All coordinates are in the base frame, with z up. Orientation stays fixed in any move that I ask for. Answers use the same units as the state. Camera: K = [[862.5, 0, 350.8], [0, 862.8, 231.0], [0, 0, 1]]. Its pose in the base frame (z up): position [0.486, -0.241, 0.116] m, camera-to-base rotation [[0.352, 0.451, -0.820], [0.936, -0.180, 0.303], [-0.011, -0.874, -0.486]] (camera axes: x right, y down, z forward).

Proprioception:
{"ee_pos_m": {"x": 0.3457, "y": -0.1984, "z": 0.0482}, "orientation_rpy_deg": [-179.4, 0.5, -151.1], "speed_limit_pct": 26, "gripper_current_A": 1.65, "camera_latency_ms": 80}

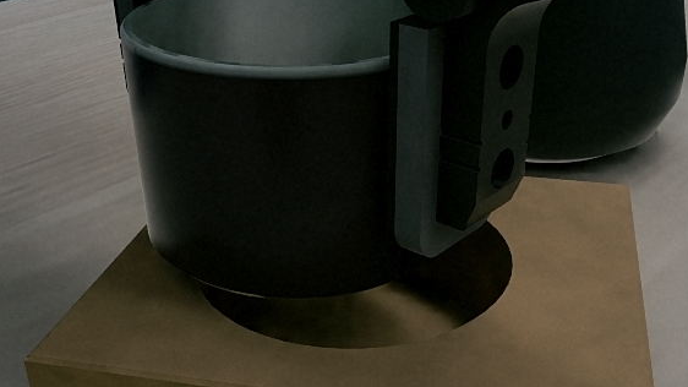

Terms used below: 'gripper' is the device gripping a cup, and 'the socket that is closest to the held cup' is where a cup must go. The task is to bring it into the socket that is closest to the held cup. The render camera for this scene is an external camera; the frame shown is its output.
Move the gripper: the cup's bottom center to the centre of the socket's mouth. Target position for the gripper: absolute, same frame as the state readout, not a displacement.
{"x": 0.3544, "y": -0.1911, "z": 0.0453}
